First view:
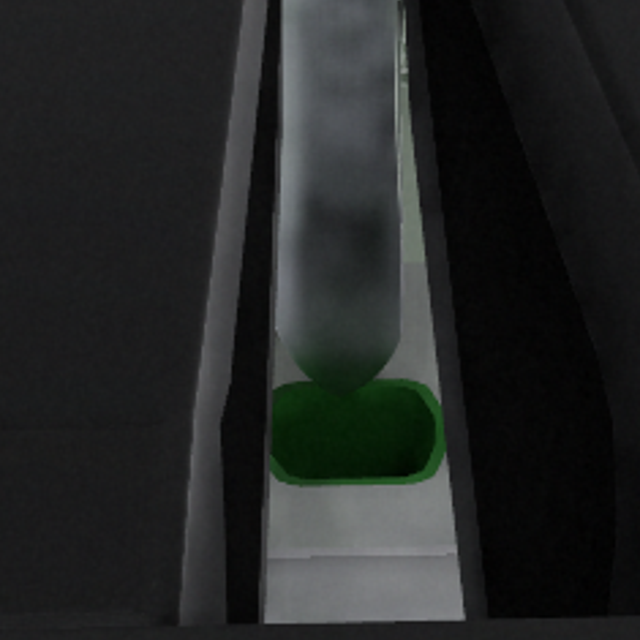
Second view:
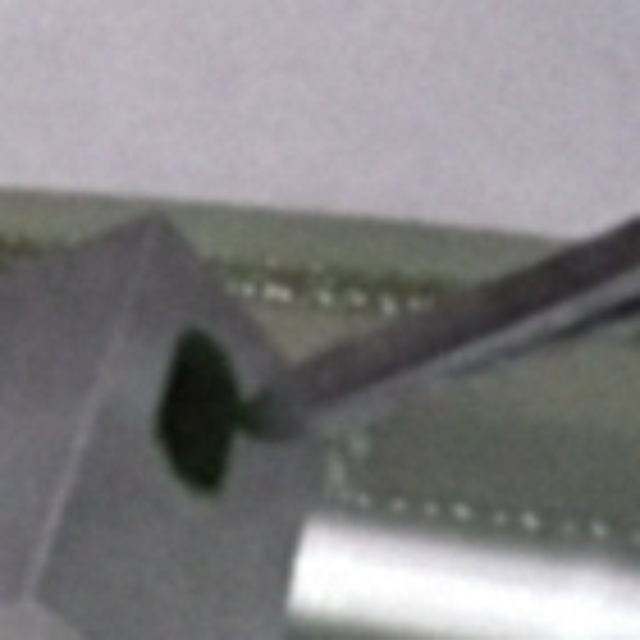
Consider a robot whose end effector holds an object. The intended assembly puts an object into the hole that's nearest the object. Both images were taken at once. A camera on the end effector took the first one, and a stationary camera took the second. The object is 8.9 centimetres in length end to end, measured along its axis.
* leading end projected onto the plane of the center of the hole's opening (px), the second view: (224, 426)
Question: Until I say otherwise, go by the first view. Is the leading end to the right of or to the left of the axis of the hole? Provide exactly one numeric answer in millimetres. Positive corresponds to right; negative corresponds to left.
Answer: -0.8
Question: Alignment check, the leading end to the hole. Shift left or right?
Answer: right
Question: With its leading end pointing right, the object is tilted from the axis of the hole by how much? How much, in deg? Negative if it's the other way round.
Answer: 0
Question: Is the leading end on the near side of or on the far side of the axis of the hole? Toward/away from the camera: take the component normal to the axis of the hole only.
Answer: far side
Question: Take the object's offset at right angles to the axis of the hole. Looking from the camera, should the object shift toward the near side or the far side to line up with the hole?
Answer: Near side
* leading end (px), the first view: (338, 384)
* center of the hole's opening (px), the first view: (350, 431)
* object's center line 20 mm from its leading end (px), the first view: (339, 179)
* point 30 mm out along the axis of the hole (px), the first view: (353, 80)
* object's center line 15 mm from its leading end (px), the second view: (435, 349)
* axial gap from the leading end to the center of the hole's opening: 1.3 mm
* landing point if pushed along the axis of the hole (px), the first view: (338, 398)
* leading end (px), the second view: (240, 422)
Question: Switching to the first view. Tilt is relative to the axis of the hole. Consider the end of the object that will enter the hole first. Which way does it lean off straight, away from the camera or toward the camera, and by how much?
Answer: Away from the camera, 5°
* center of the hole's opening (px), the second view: (200, 410)
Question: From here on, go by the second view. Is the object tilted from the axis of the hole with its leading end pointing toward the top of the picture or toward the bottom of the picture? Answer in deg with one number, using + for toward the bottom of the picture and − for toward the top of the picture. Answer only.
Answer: 4
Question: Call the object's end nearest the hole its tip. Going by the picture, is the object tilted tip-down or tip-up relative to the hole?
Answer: tip-down
